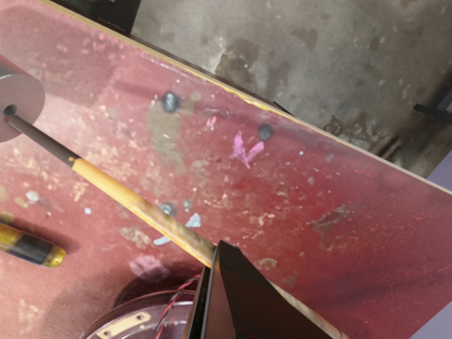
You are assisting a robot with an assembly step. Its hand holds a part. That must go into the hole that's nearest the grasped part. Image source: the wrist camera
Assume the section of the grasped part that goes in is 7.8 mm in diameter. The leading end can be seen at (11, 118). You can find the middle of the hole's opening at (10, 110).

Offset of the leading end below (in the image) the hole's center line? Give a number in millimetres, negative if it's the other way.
3.1
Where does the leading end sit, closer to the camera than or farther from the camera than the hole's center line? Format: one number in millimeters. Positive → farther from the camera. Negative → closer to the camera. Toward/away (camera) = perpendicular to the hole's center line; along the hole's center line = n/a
0.0
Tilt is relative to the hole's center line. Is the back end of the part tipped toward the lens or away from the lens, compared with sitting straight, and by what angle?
Toward the lens, 7°
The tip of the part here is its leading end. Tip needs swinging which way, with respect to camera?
Toward the camera.
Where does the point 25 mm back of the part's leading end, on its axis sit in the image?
(43, 140)
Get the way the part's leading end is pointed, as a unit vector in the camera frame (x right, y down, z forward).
[-0.83, -0.54, 0.10]
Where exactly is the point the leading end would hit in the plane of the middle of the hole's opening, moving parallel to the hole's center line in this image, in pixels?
(6, 114)
